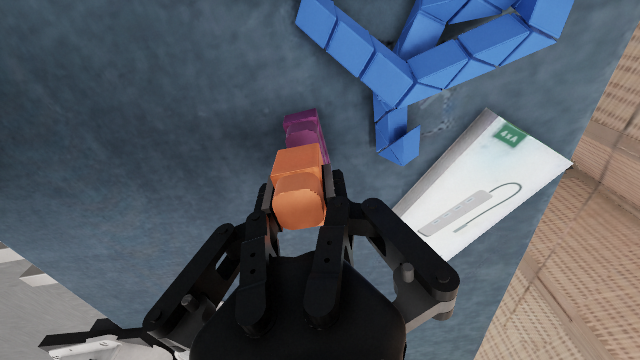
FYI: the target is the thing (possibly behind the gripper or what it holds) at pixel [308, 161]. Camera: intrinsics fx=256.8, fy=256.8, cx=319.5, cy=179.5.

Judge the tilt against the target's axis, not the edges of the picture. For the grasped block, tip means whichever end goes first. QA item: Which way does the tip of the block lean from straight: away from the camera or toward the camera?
The tip leans 5° away from the camera.
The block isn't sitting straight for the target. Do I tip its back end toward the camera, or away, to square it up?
Away
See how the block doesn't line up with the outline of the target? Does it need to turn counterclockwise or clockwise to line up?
counterclockwise
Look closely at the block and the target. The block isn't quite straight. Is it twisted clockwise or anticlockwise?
clockwise
